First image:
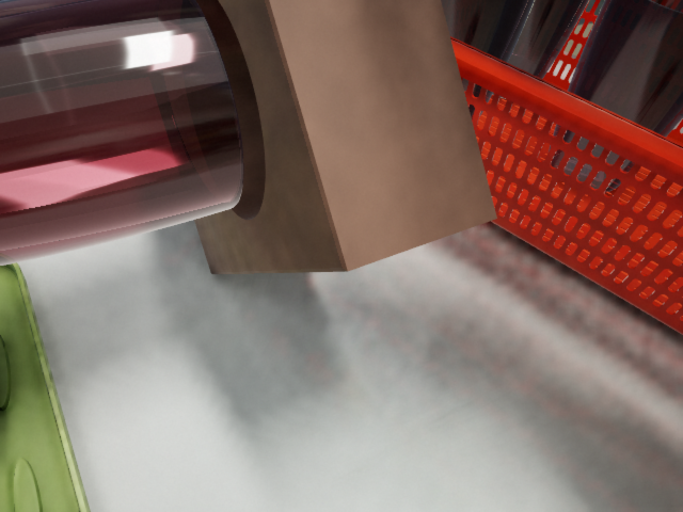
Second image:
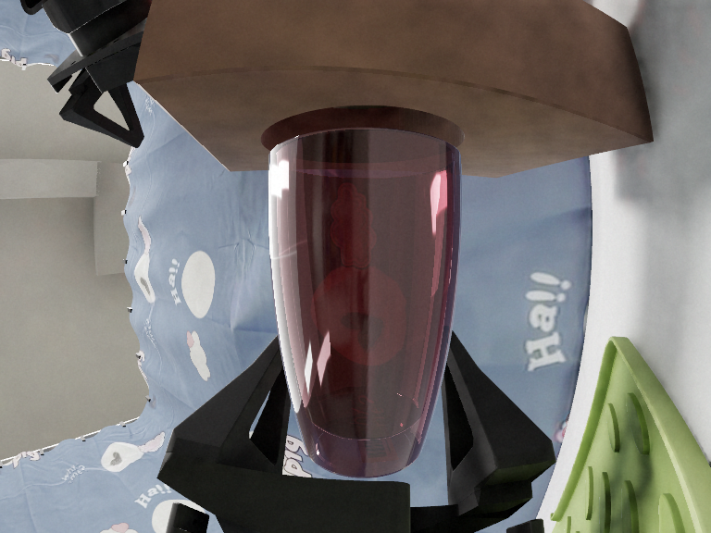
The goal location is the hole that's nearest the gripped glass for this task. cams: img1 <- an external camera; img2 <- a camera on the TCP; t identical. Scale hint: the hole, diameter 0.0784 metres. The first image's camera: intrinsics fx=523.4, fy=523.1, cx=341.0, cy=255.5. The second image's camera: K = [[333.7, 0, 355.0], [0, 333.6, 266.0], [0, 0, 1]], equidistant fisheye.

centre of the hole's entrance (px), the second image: (362, 142)
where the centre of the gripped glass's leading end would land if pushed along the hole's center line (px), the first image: (213, 99)
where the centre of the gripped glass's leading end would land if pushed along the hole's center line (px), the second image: (364, 145)
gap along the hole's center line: 6.1 mm
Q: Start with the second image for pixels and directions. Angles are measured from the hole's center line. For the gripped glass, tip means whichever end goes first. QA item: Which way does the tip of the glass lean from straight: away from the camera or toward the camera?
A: The tip leans 2° away from the camera.
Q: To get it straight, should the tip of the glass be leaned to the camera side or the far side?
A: Lean it 2° to the camera side.
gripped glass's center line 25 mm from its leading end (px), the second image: (364, 221)
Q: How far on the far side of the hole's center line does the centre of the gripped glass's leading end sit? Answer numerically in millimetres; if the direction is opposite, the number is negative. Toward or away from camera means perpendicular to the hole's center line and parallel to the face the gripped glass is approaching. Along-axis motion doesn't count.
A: 4.7
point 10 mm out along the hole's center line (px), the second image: (363, 167)
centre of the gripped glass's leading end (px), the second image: (364, 159)
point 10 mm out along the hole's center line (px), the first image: (190, 115)
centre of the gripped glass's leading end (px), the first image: (196, 102)
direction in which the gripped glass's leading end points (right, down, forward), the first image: [0.84, -0.32, 0.44]
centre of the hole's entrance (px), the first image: (218, 110)
